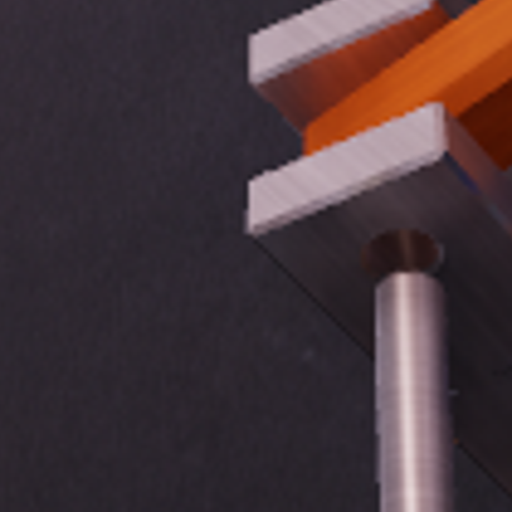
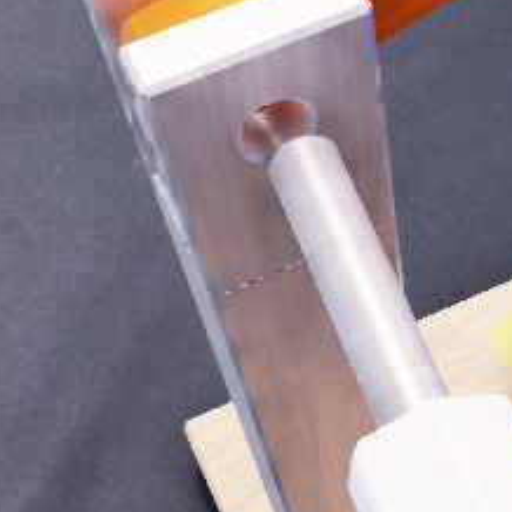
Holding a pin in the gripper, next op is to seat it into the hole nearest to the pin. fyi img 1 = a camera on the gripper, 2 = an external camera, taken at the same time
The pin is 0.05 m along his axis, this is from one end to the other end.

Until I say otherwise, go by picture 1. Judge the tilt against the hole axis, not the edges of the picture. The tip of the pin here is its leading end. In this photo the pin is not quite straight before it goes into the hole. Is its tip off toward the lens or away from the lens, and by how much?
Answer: Toward the lens, 5°

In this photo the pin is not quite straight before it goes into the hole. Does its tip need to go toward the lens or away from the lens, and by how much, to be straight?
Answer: Away from the lens, 5°

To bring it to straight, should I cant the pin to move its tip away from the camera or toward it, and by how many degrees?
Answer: Tip away from the camera, 5°
